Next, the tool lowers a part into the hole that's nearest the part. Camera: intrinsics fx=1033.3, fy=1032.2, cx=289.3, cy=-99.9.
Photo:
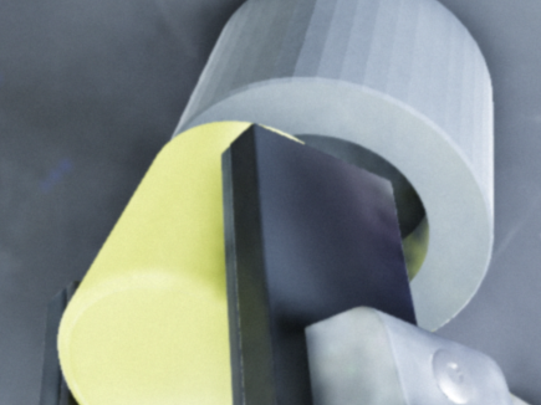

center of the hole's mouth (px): (319, 225)
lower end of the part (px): (251, 214)
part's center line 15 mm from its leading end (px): (216, 293)
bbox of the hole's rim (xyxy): [213, 134, 428, 310]
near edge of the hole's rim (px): (344, 139)
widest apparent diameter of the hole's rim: 219 px
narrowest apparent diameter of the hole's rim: 171 px
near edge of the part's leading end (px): (272, 127)
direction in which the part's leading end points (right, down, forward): [0.25, -0.37, 0.89]
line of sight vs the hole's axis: 41 deg
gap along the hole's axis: 8 mm
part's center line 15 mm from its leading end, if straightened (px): (225, 295)
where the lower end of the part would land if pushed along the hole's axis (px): (262, 180)
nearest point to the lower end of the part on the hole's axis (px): (311, 262)

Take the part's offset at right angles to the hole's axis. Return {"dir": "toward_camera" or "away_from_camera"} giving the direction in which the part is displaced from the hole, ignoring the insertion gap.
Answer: {"dir": "toward_camera"}

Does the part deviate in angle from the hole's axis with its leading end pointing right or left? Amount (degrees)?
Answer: 4 deg right
